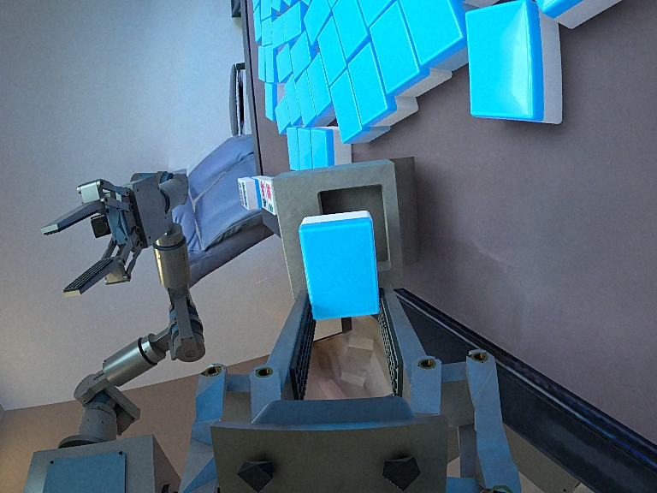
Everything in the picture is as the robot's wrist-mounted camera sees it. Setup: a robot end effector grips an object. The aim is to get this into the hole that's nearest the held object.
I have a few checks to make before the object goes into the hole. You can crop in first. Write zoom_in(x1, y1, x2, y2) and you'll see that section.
zoom_in(230, 130, 460, 360)
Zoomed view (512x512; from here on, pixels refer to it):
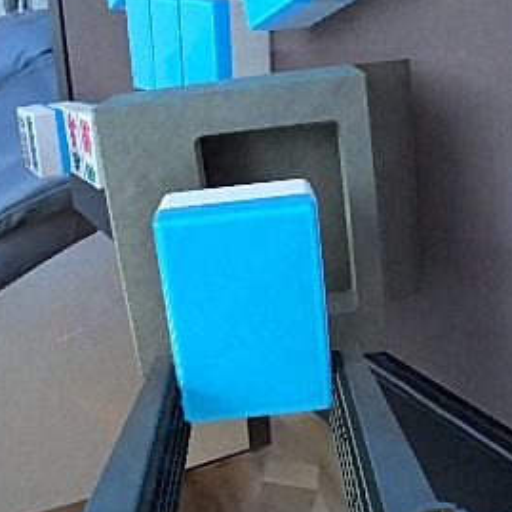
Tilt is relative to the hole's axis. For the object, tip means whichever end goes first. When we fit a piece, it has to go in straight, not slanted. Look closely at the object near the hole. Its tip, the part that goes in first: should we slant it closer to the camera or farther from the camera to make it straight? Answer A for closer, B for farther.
A
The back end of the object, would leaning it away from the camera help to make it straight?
Yes
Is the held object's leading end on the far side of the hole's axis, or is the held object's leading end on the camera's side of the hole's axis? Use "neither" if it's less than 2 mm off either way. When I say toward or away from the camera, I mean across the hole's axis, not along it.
far side
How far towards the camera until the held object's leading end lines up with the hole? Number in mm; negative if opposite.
12.2
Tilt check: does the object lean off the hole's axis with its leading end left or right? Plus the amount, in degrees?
left, 1.4 degrees
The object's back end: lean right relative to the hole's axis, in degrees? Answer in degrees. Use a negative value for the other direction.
1.4
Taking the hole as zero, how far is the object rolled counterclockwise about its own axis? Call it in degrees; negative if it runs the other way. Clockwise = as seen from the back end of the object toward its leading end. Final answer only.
-0.8
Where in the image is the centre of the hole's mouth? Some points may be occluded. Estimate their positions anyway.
[278, 226]
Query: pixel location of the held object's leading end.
[246, 283]
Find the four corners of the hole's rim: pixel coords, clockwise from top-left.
[192, 136], [340, 119], [358, 310], [221, 326]
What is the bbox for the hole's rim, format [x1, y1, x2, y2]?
[192, 119, 358, 326]
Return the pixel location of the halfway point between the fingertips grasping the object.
[258, 392]
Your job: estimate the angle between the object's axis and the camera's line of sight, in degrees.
18.7 degrees
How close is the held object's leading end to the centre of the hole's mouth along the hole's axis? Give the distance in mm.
10.3 mm
